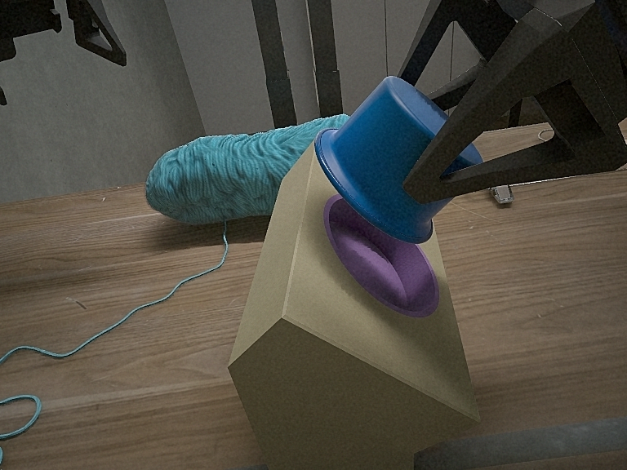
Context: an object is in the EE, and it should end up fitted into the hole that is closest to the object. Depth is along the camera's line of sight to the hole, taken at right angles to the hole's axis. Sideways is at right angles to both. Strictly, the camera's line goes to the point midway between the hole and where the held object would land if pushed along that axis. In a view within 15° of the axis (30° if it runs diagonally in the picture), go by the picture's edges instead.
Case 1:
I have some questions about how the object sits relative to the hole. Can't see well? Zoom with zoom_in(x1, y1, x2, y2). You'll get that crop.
zoom_in(170, 20, 540, 390)
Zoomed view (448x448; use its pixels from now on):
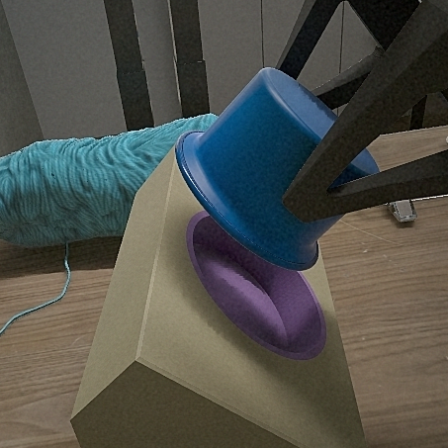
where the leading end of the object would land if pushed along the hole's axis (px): x=206, y=240
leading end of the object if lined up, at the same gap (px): x=302, y=241
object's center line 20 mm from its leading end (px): x=279, y=167
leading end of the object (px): x=247, y=199
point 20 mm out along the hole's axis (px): x=288, y=254
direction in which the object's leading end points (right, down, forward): [-0.59, 0.61, 0.53]
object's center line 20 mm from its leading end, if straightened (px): x=279, y=167
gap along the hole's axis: 29.8 mm
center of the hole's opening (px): x=259, y=278
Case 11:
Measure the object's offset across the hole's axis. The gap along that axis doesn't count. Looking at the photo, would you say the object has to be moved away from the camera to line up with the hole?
Yes
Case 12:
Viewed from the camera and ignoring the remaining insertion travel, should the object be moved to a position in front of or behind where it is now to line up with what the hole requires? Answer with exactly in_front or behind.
behind
